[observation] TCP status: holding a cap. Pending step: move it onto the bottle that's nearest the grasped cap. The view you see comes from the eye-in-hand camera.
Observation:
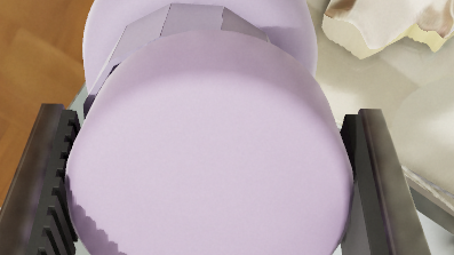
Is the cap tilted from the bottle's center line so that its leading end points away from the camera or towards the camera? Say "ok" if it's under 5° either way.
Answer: ok
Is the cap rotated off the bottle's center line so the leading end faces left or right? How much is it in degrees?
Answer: Left, 1°
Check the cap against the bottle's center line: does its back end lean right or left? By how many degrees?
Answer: Right, 1°
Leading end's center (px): (211, 144)
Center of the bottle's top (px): (186, 135)
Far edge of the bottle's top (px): (177, 218)
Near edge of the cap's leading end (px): (227, 28)
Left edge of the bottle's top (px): (81, 122)
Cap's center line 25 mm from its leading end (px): (207, 209)
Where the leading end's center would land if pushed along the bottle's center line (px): (211, 137)
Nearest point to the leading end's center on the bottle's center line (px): (185, 142)
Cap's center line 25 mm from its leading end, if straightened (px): (204, 213)
